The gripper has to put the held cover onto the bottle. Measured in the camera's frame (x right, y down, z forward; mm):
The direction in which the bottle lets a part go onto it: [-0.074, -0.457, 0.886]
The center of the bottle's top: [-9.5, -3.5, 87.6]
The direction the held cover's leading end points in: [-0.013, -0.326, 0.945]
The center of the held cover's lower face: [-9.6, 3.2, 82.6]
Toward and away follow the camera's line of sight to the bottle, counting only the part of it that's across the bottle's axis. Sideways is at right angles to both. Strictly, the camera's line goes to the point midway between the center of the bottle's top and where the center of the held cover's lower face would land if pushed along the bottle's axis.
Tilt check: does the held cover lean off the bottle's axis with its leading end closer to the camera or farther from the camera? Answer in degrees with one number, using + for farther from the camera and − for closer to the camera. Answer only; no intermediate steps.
+8
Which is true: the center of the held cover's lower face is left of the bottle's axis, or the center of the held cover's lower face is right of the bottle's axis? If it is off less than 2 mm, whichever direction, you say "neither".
neither
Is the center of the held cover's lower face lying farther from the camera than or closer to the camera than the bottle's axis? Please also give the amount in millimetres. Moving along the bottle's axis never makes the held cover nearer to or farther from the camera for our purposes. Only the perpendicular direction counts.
3.7 mm farther
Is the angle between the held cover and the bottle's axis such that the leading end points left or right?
right
